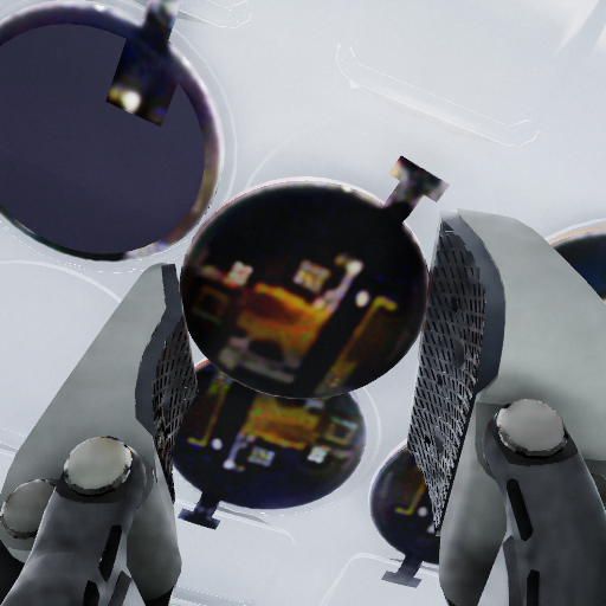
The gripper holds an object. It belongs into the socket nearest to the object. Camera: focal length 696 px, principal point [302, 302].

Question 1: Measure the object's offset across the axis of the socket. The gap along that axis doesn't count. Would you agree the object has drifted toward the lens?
No

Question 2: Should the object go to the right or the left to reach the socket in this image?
The right
